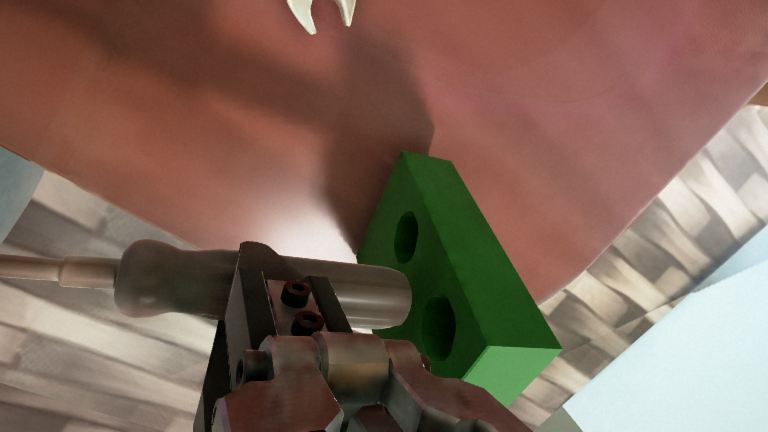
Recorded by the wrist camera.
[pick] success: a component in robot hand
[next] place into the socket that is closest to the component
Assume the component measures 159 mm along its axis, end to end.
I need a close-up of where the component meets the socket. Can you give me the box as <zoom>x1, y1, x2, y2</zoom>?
<zoom>160, 62, 530, 432</zoom>
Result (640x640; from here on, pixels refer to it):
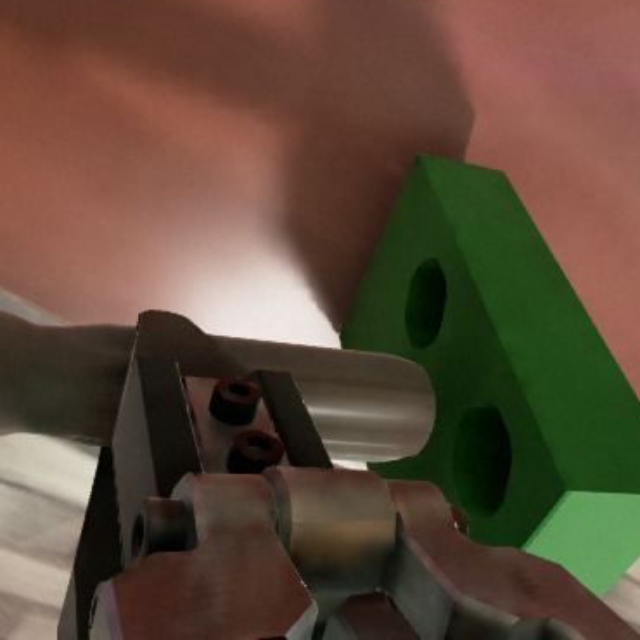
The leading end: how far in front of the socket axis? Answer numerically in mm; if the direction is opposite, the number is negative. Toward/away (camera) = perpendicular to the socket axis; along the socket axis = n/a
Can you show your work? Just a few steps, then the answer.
Leading end at (420, 410), socket at (479, 459)
Gap along the axis ≈ 7.9 mm
Pushed straight in, it lands at (455, 413)
Its miss has a component of 26.2 px away from the viewer
Scale that way ≈ 2.51 px/mm
Offset = 26.2 / 2.51 = 10.4 mm
Answer: -10.4
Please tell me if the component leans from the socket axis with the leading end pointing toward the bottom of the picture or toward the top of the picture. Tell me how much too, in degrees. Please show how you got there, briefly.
Leading end at (420, 410)
50 mm back along its center line: (165, 388)
If it were straight, that would be at (160, 388)
The difference has a component of 1.0 px toward the bottom of the picture
At about 5.98 px/mm, that's 1.0 / 5.98 = 0.2 mm
Its tail end leans asin(0.2 / 50) = 0° that way
Answer: 0°
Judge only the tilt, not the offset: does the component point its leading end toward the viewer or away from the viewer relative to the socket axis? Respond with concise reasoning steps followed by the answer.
If it were straight, the component would be seen about 65° from end-on
It's seen about 59° from end-on
Its tail end leans 65 - 59 = 6° toward the viewer, so its leading end points away from the viewer
Answer: Away
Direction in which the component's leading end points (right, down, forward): [0.87, 0.16, 0.46]
